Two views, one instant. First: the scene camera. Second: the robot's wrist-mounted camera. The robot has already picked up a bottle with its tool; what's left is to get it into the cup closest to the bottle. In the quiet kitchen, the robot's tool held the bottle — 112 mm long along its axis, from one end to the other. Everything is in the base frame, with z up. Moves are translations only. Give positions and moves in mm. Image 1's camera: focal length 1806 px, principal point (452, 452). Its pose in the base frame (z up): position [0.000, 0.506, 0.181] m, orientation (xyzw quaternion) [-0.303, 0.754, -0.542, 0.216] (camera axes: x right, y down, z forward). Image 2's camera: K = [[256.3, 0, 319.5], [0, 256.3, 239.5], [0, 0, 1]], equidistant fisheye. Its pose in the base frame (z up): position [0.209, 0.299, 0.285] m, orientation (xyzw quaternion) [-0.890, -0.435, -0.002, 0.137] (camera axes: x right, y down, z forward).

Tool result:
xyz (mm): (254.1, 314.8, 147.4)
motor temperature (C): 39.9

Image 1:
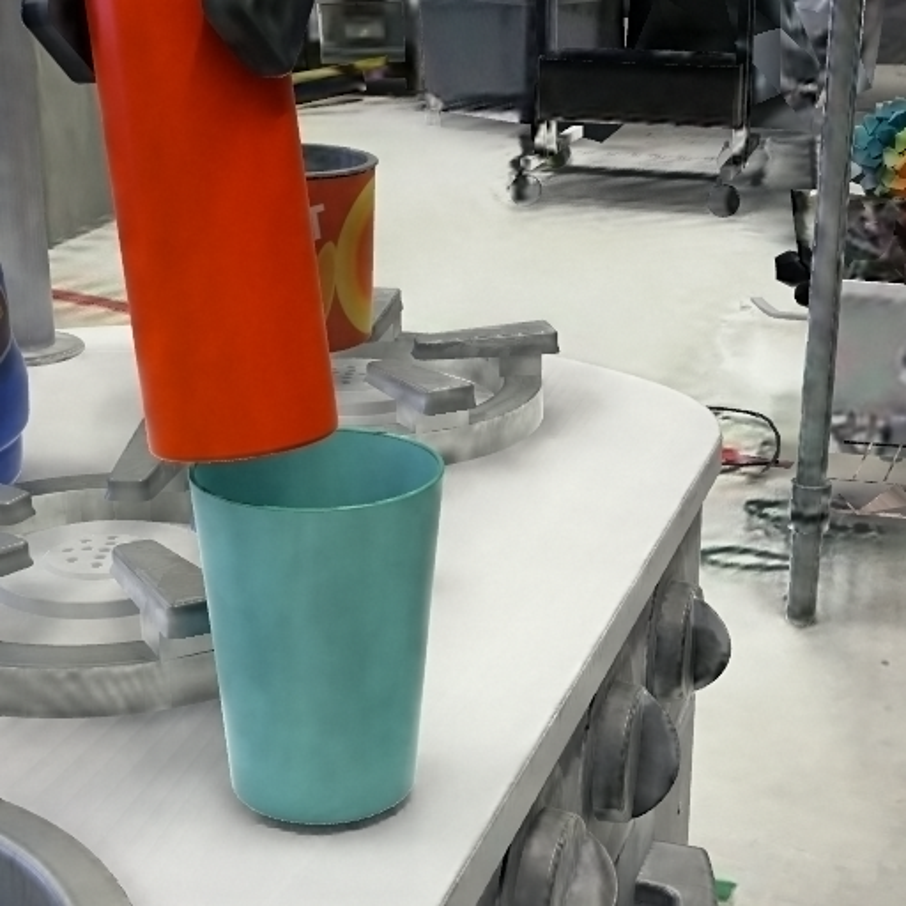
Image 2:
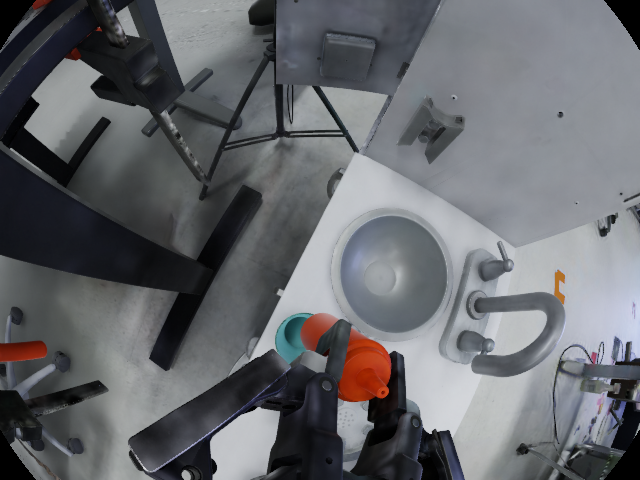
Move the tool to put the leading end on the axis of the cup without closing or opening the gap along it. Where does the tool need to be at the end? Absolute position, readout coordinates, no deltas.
(251.5, 299.6, 147.4)
